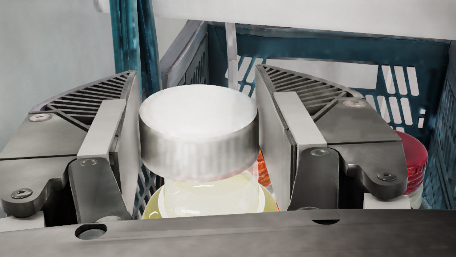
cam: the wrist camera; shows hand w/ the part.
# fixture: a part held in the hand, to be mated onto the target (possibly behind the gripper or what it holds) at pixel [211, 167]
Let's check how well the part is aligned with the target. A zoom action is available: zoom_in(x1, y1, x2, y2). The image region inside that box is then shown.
zoom_in(100, 40, 310, 250)
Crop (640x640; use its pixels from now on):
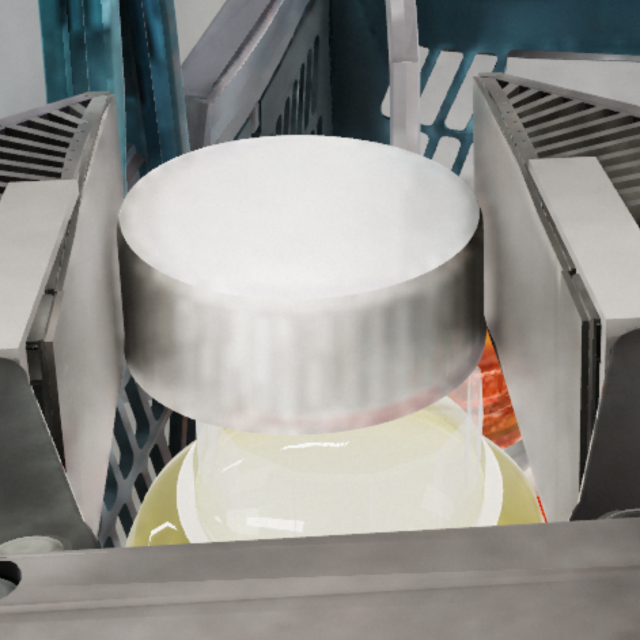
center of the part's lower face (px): (305, 336)
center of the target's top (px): (339, 388)
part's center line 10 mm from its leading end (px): (302, 254)
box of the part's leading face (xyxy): [124, 252, 486, 436]
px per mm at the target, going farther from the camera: 5.2
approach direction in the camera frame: [-0.01, 0.83, 0.55]
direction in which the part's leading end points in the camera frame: [0.00, 0.89, 0.46]
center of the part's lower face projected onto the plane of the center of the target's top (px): (307, 419)
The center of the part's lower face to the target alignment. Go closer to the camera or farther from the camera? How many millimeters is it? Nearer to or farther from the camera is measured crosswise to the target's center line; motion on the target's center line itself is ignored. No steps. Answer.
5.8 mm farther
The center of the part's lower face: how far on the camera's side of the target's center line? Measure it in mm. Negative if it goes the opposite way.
5.8
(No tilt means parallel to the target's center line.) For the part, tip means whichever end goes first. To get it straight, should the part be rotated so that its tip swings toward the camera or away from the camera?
Away from the camera
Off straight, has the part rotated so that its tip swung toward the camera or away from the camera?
Toward the camera
